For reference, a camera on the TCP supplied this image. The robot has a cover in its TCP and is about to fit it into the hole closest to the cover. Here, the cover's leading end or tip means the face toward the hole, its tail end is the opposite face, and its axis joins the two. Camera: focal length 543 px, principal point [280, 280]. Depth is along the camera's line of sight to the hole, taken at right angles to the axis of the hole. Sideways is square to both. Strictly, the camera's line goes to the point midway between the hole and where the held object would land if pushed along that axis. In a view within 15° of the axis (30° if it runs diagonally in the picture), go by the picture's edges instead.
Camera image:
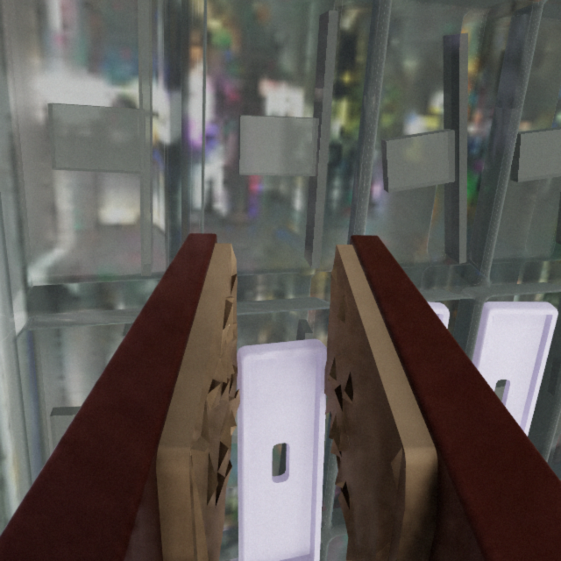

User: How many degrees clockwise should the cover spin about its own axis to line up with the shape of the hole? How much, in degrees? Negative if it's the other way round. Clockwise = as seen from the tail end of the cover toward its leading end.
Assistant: 1

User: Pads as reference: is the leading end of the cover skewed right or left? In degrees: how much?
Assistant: left, 16°

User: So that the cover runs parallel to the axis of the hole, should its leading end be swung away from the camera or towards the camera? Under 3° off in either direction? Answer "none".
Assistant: towards

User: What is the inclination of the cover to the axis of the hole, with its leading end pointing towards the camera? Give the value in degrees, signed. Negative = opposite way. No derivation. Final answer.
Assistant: -5

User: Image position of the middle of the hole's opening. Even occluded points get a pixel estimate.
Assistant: [269, 437]

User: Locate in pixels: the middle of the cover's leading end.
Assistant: [277, 456]

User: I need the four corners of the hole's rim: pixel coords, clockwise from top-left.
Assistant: [201, 318], [346, 307], [322, 531], [198, 557]

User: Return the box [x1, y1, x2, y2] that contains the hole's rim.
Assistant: [198, 307, 346, 557]

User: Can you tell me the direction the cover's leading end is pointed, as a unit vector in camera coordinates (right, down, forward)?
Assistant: [-0.29, -0.26, 0.92]

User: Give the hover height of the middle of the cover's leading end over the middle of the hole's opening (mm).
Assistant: 4.3 mm

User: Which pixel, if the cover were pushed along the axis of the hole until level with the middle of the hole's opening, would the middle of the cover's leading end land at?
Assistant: [268, 439]
